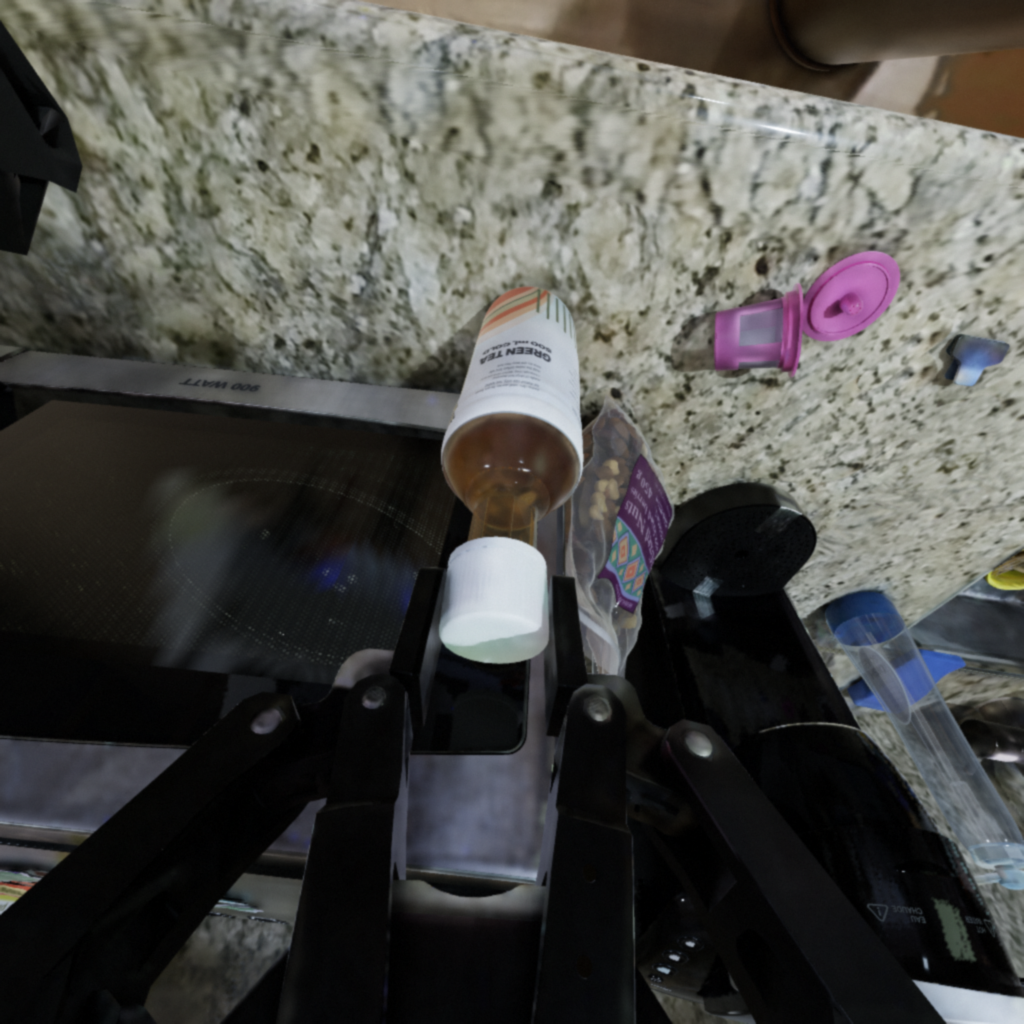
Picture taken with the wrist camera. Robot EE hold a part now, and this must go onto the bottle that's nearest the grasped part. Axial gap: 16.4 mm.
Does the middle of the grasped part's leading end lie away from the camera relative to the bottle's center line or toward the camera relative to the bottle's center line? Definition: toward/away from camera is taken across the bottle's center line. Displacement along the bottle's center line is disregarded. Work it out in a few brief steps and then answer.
Leading end at (497, 567), bottle at (501, 559)
Gap along the axis ≈ 16.4 mm
Pushed straight on, it lands at (502, 528)
Its miss has a component of 30.6 px toward the camera
Scale that way ≈ 1.94 px/mm
Offset = 30.6 / 1.94 = 15.8 mm
Answer: toward
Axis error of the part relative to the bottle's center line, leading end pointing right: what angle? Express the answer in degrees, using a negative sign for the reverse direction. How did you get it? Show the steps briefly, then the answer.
Leading end at (497, 567)
20 mm back along its center line: (491, 627)
If it were straight, that would be at (490, 623)
The difference has a component of 1.9 px right
At about 3.63 px/mm, that's 1.9 / 3.63 = 0.5 mm
Its rear end leans asin(0.5 / 20) = 1° that way, so its leading end points left
Answer: -1
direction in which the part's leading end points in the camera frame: [0.05, -0.75, 0.66]
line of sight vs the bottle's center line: 50 degrees
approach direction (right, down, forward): [0.07, -0.69, 0.72]
